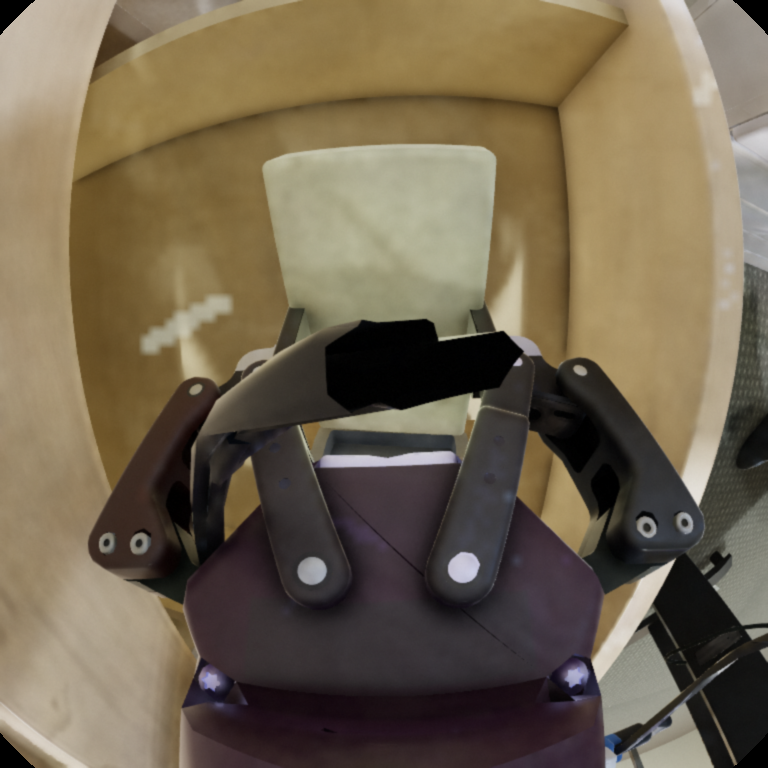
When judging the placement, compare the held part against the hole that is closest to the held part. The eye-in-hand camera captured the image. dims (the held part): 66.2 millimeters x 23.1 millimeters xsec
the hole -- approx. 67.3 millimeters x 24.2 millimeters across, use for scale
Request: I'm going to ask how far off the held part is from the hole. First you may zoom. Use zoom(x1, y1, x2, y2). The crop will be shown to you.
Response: zoom(150, 150, 590, 590)
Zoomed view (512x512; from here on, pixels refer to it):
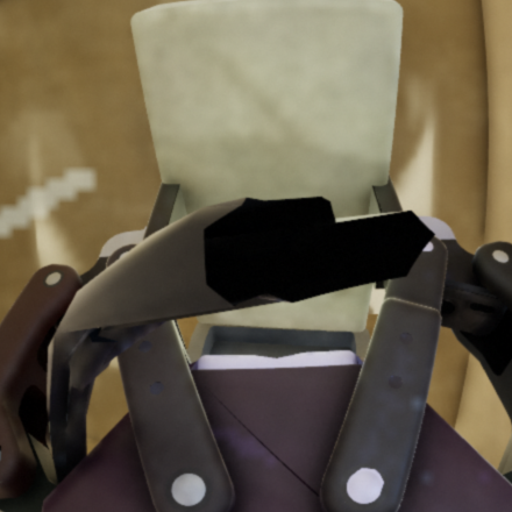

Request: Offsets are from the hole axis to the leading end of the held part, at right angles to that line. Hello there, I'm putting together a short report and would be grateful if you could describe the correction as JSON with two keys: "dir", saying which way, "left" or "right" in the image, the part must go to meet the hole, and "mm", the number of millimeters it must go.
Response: {"dir": "left", "mm": 2.4}

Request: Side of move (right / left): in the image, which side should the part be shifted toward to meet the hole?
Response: Left

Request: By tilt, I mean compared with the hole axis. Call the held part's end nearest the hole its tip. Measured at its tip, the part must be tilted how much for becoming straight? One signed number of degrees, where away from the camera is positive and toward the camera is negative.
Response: -2°

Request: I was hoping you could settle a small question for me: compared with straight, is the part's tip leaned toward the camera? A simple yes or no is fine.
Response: No

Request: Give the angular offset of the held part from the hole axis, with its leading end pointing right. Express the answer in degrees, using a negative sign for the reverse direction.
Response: 0

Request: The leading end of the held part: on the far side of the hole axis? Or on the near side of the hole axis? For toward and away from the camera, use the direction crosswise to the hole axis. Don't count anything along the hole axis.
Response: Far side

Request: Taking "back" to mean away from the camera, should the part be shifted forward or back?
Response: forward

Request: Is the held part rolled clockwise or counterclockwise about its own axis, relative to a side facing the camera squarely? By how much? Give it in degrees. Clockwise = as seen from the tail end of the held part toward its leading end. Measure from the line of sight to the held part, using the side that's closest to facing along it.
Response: Clockwise, 8 degrees

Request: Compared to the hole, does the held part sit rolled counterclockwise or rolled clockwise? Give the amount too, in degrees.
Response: Clockwise, 1 degree
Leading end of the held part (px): (282, 308)
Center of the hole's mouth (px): (278, 349)
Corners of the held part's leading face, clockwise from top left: (209, 285), (362, 292), (364, 334), (197, 324)
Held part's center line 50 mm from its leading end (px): (276, 204)
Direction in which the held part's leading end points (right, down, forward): [0.05, 0.73, 0.68]
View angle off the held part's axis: 42 degrees
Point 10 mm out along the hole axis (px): (277, 334)
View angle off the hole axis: 39 degrees
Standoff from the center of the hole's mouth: 0.0220 m
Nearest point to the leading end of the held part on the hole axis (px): (276, 315)
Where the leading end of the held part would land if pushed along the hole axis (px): (283, 343)
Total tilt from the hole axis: 2 degrees
